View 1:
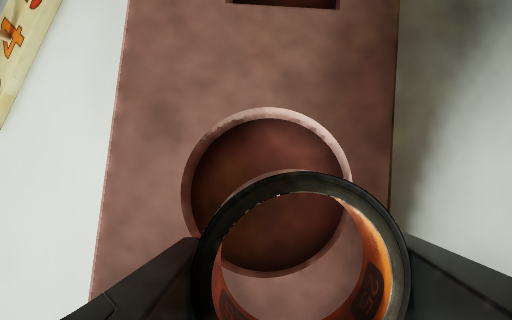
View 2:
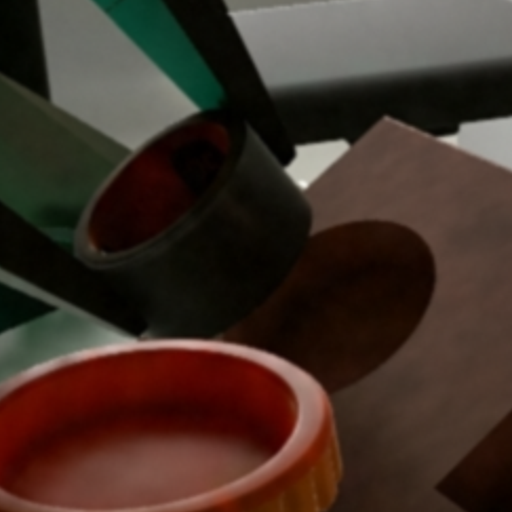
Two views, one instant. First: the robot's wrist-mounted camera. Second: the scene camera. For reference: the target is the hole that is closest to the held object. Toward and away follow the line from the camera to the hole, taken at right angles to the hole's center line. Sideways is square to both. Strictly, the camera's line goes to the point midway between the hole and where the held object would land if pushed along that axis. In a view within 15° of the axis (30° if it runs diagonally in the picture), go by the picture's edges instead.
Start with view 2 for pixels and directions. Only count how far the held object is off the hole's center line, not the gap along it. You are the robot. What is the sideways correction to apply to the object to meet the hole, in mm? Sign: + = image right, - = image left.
+13 mm

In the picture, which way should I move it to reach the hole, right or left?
right

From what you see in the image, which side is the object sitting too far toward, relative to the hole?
The left

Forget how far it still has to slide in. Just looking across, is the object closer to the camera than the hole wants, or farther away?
farther away

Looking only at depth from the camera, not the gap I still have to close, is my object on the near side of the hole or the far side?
It's on the far side.

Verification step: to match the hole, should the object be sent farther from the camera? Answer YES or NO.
NO

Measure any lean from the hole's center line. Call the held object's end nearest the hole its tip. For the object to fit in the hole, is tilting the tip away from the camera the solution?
Yes

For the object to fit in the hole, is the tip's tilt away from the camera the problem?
No

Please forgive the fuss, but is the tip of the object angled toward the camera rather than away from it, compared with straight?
Yes

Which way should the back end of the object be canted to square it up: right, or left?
It should be canted right.
